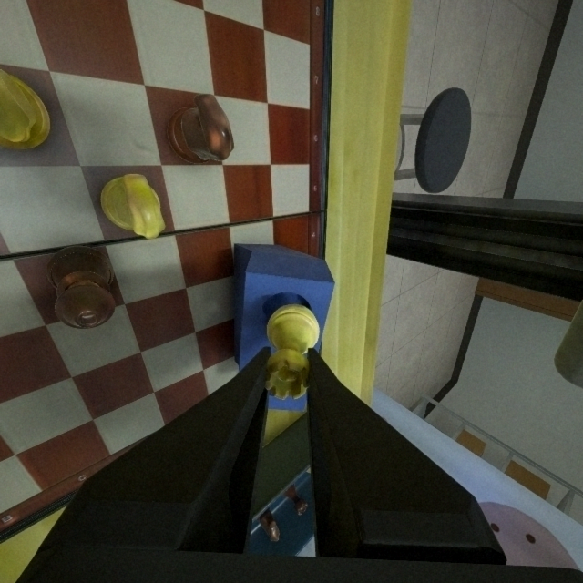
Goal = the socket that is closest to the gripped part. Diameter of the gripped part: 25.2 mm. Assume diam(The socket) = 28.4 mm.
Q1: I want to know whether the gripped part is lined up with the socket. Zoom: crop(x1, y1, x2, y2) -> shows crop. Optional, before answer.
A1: crop(200, 270, 360, 430)
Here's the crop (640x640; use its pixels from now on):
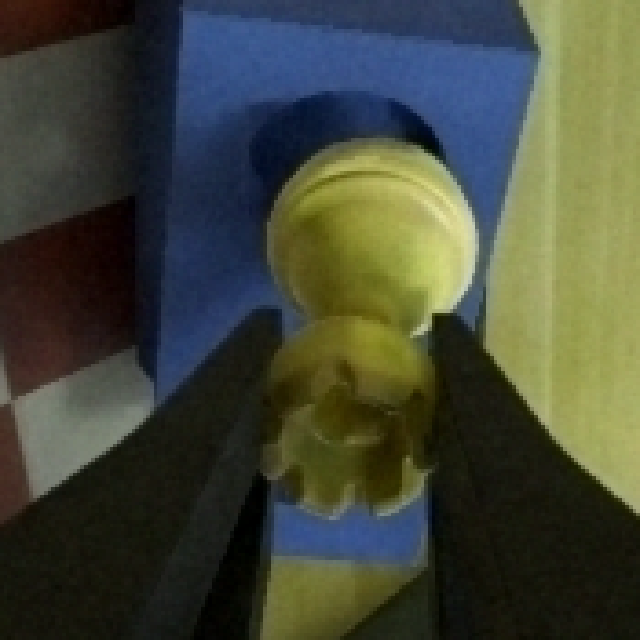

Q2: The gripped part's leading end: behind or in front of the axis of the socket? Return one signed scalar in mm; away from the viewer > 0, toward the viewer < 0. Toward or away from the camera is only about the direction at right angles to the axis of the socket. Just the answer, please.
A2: -2
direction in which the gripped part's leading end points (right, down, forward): [0.07, -0.38, 0.92]
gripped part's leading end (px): (375, 217)
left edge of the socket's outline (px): (241, 186)

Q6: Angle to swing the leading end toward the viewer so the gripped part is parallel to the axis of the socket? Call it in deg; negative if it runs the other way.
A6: 4

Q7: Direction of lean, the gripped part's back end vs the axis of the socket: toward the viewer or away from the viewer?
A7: toward
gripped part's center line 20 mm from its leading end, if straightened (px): (382, 320)
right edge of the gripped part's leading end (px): (468, 217)

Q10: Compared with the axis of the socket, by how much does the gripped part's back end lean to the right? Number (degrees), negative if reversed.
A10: -6

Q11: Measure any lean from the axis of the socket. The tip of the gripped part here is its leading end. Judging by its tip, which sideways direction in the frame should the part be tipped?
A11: Left
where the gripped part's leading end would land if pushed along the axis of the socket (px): (371, 167)
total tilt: 7°
